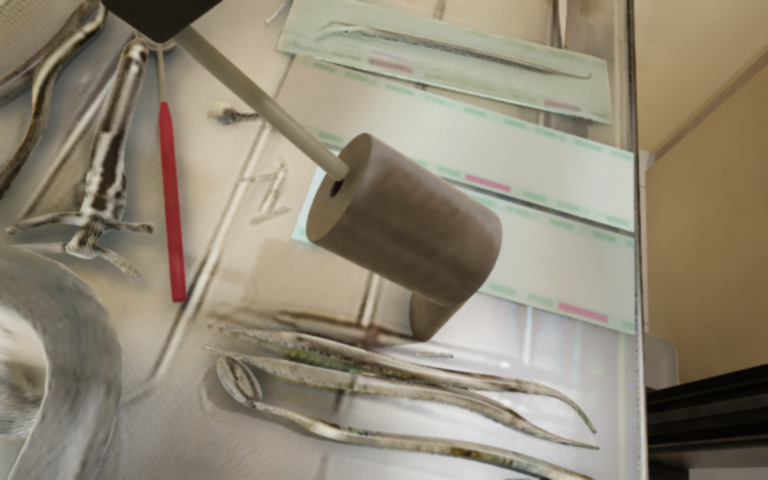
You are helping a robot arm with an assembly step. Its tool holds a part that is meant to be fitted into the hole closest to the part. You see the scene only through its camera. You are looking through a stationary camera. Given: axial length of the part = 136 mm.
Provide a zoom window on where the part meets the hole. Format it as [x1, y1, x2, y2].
[210, 80, 380, 250]
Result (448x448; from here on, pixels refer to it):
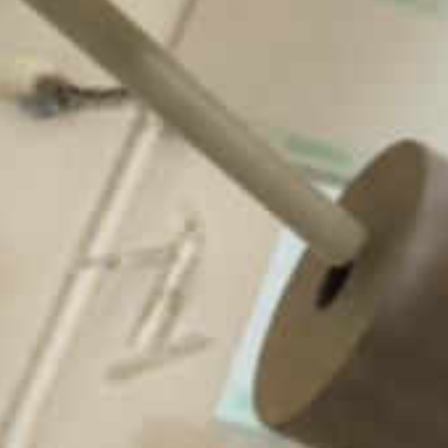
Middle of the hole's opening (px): x=334, y=280
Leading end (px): x=351, y=249
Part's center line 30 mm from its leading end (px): x=124, y=50
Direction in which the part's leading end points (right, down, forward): [0.69, 0.58, 0.44]
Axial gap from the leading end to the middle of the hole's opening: 2.1 mm
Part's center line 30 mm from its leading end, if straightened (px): x=89, y=100
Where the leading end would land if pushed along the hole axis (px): x=368, y=259

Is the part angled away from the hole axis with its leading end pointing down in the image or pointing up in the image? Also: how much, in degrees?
Down, 11.1°

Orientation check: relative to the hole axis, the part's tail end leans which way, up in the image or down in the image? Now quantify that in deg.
Up, 11.1°

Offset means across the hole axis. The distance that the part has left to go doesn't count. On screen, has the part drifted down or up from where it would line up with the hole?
Up

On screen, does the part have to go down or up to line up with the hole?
Down

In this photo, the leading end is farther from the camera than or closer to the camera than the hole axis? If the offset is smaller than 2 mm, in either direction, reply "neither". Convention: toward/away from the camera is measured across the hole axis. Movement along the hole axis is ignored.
Closer

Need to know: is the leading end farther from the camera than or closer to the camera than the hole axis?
Closer
